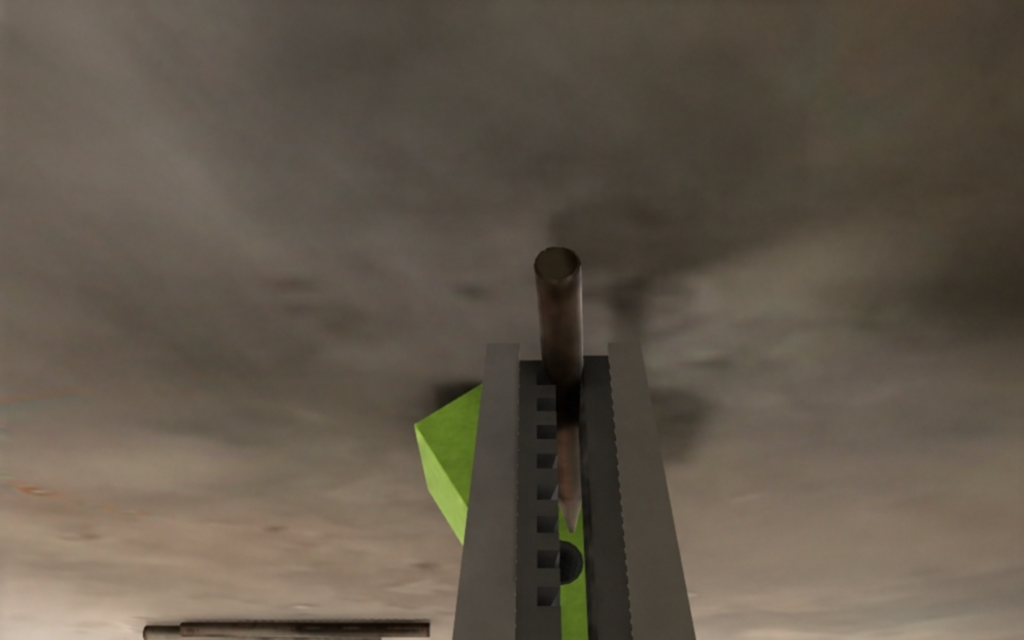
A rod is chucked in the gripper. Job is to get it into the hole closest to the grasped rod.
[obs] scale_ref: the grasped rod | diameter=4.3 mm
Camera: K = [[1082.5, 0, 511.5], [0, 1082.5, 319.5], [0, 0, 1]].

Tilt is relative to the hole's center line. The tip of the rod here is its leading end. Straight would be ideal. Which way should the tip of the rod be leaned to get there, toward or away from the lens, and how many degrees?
Away from the lens, 5°
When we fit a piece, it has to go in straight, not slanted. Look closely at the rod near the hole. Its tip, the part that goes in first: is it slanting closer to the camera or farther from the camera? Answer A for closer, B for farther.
A
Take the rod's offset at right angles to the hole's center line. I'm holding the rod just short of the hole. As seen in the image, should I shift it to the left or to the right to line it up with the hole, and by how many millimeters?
To the left, 0.8 mm
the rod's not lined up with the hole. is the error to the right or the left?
to the right
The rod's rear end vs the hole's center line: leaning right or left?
left
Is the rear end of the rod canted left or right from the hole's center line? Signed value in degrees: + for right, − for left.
-5
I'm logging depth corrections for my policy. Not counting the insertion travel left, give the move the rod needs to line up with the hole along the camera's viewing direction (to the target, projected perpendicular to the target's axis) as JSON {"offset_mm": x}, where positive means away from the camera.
{"offset_mm": -3.8}
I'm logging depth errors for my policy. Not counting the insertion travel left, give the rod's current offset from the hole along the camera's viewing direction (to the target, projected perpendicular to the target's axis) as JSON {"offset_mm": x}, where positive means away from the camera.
{"offset_mm": 3.8}
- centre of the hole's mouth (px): (560, 562)
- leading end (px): (571, 530)
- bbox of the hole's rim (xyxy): [541, 543, 580, 581]
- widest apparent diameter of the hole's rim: 40 px
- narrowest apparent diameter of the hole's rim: 38 px
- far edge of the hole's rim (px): (563, 543)
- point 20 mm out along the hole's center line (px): (566, 521)
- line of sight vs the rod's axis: 22°
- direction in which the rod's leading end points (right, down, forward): [0.07, 0.54, 0.84]
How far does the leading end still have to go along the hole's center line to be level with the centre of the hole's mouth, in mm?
Hard to tell from nearly end-on: roughly 0 to 11 mm. A look from the side would help.
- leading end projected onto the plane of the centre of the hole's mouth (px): (570, 538)
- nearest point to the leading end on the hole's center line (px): (561, 555)
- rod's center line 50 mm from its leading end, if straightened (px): (595, 390)
